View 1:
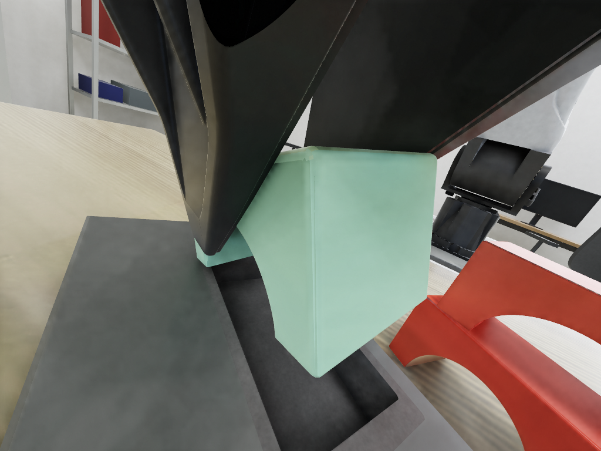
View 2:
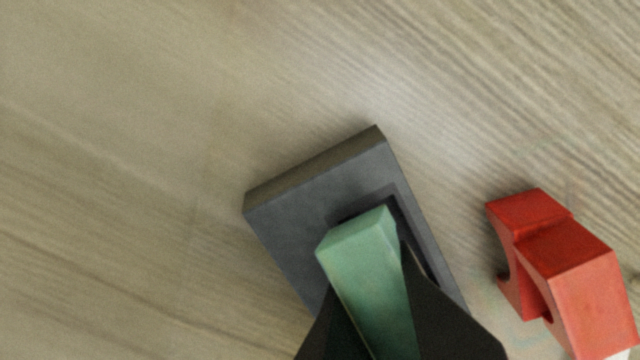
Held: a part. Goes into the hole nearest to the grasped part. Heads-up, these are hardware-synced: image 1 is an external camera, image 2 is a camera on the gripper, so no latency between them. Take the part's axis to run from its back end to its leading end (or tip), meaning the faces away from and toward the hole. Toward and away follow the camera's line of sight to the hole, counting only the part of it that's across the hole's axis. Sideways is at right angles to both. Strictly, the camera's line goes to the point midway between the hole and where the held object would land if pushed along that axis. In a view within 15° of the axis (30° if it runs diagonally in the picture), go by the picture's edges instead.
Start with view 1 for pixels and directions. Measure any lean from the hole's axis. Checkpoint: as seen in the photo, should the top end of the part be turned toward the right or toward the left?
right

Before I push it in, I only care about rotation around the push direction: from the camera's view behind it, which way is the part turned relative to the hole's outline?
Counterclockwise

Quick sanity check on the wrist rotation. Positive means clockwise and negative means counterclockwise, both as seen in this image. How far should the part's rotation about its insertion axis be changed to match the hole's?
3°

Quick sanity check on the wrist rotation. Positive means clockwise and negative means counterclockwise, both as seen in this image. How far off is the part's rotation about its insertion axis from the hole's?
-3°

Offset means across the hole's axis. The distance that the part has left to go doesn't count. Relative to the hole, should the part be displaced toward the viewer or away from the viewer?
Away from the viewer

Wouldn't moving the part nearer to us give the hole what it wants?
No

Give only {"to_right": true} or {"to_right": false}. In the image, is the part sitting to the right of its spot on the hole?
{"to_right": false}

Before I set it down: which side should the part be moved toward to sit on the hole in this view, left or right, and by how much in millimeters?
Right, 4 millimeters

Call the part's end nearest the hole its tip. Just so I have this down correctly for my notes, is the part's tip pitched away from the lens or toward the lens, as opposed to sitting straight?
Toward

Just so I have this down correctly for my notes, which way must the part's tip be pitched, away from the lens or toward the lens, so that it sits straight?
Away

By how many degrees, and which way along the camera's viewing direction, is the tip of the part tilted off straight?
6° toward the camera
